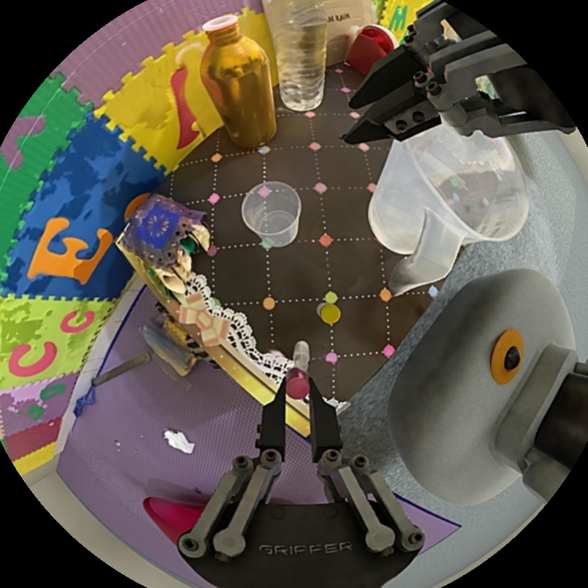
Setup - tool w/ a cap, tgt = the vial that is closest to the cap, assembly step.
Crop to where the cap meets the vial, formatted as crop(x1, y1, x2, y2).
crop(240, 310, 340, 410)
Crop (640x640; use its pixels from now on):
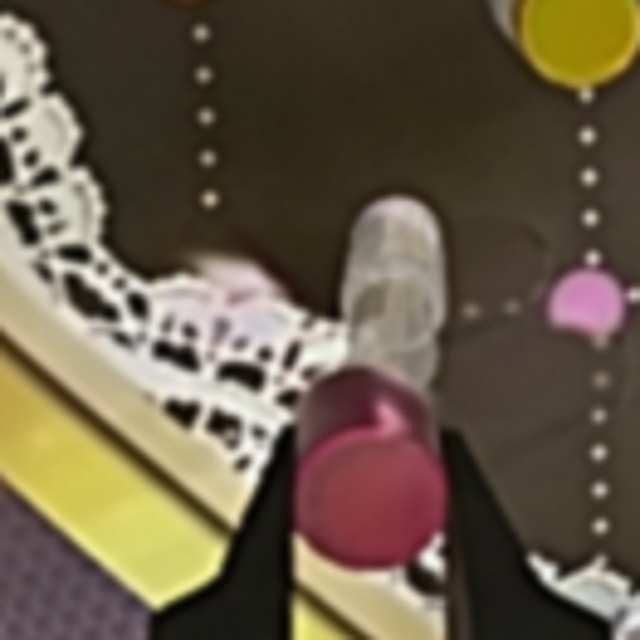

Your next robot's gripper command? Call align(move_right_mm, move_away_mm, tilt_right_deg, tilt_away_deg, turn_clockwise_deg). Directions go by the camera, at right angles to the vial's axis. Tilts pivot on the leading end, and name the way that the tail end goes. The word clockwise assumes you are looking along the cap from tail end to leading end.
align(3.3, -0.7, -4, 1, 0)

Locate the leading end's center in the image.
(361, 430)

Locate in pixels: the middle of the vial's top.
(391, 356)

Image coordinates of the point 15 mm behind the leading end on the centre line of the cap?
(366, 475)

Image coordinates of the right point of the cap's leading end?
(432, 432)

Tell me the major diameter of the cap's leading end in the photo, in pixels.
142

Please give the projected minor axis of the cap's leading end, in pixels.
130

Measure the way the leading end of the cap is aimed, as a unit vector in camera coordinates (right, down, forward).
[-0.03, 0.03, 1.00]

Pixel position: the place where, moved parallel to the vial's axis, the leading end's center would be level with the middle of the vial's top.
(367, 359)

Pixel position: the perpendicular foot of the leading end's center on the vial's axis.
(389, 427)
